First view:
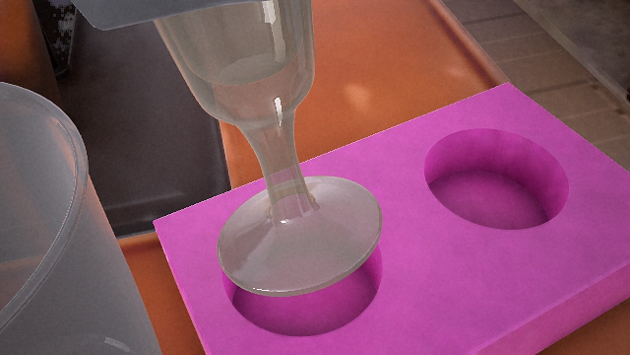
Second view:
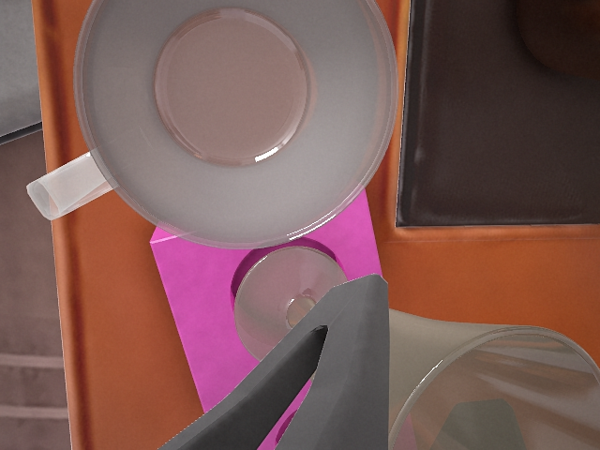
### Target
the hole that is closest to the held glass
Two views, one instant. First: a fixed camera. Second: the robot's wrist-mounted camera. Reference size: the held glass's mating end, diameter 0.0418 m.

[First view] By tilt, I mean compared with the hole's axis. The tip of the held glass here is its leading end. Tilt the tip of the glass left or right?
Left
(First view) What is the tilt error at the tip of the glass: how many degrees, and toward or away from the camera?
12° toward the camera
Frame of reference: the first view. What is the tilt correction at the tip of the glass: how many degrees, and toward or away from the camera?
12° away from the camera
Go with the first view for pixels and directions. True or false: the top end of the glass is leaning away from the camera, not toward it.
True
